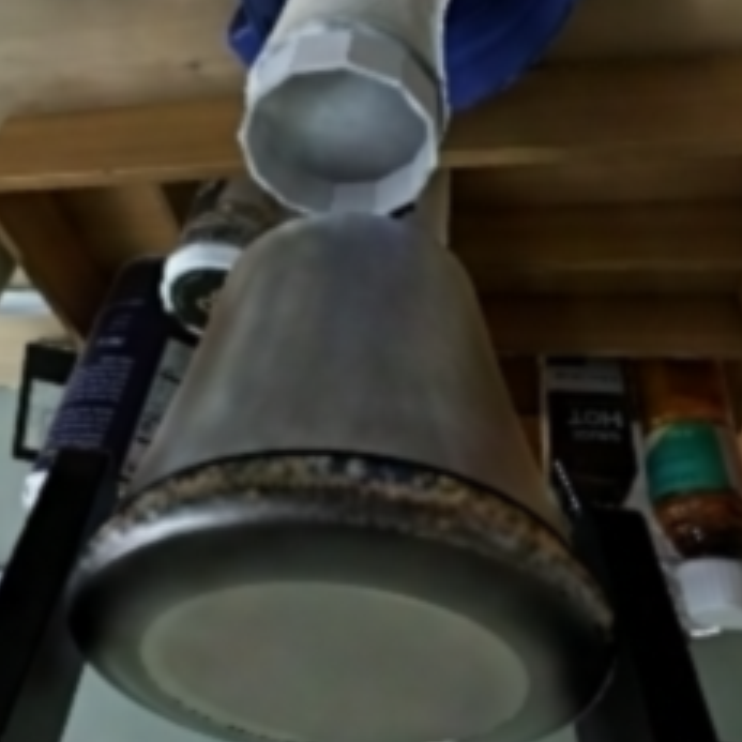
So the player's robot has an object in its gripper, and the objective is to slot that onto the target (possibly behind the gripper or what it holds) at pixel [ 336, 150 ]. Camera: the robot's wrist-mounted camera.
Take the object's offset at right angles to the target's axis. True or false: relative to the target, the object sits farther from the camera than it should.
True

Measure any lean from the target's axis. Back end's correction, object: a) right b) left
b

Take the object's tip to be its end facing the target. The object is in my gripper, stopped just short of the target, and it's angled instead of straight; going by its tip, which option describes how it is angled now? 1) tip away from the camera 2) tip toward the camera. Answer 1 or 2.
1

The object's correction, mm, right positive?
-8.1 mm
